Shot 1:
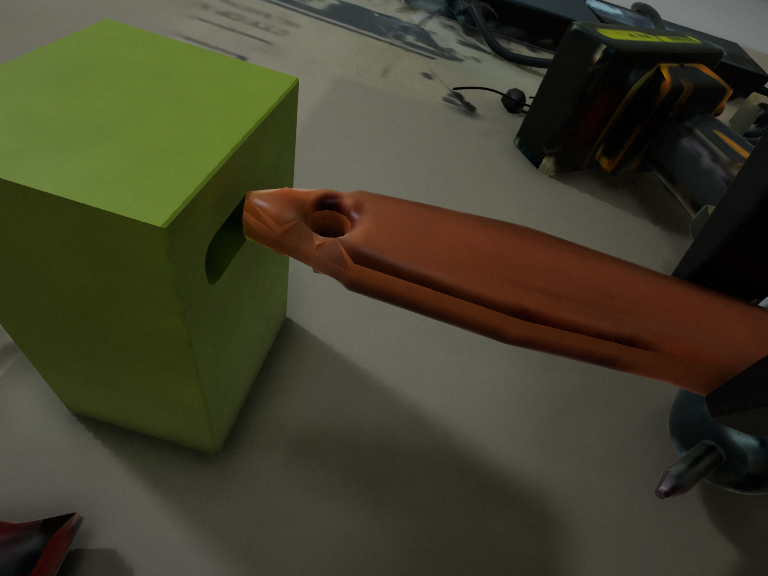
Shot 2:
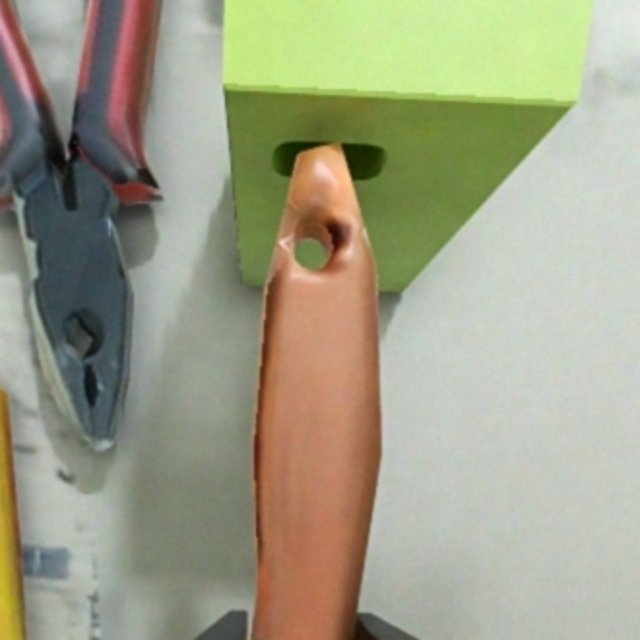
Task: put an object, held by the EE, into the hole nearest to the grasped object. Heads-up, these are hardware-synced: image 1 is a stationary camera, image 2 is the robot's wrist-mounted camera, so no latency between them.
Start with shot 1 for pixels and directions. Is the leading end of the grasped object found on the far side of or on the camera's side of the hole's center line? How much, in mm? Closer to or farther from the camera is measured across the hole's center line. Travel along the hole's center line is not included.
9 mm to the camera's side

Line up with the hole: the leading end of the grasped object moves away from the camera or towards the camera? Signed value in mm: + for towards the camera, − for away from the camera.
-9

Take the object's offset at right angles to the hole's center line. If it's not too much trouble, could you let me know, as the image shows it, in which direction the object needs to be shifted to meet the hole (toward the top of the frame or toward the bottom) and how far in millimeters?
Toward the bottom of the frame, 7 mm

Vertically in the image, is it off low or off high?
High

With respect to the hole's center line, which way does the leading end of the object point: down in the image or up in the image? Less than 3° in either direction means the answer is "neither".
neither

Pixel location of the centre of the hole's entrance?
(232, 236)

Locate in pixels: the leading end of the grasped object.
(242, 204)

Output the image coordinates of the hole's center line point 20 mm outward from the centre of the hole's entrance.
(322, 263)

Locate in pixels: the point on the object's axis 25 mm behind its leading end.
(367, 241)

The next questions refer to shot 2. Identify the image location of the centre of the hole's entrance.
(328, 162)

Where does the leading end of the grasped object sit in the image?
(327, 147)

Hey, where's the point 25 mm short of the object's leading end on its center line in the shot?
(318, 296)

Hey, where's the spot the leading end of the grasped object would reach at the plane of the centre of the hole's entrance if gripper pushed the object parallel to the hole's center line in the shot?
(328, 125)

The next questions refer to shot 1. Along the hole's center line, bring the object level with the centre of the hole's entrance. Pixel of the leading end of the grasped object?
(225, 199)

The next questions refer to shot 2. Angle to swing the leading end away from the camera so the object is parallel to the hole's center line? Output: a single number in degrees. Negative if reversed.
-1

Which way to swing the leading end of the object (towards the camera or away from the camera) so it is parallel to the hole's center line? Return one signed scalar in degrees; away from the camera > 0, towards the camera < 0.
-1
